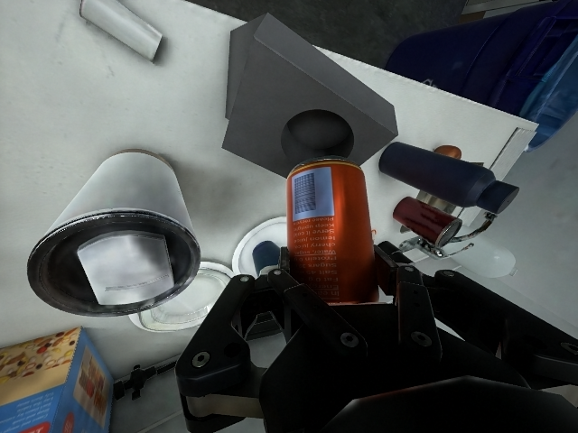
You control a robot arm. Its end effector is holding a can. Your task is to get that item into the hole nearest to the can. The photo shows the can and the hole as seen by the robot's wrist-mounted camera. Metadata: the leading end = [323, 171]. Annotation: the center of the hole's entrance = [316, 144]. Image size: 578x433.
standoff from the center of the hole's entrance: 28.5 mm
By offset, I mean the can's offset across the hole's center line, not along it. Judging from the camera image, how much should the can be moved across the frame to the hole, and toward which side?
9.5 mm toward the left
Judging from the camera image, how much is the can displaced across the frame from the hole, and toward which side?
9.5 mm toward the right
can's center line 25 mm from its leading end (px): [325, 198]
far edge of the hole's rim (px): [313, 170]
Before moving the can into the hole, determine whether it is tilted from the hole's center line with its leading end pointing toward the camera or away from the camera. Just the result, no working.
toward
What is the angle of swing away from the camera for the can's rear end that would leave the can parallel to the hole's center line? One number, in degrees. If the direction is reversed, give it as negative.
-17
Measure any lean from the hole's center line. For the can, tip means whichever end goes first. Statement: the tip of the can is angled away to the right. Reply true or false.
false
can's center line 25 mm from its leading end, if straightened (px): [321, 193]
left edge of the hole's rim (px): [280, 141]
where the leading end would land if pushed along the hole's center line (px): [325, 148]
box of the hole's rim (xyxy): [280, 109, 354, 170]
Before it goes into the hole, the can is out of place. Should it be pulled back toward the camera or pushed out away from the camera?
Pulled back
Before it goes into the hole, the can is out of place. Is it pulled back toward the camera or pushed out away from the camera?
Pushed out
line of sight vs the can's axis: 64°
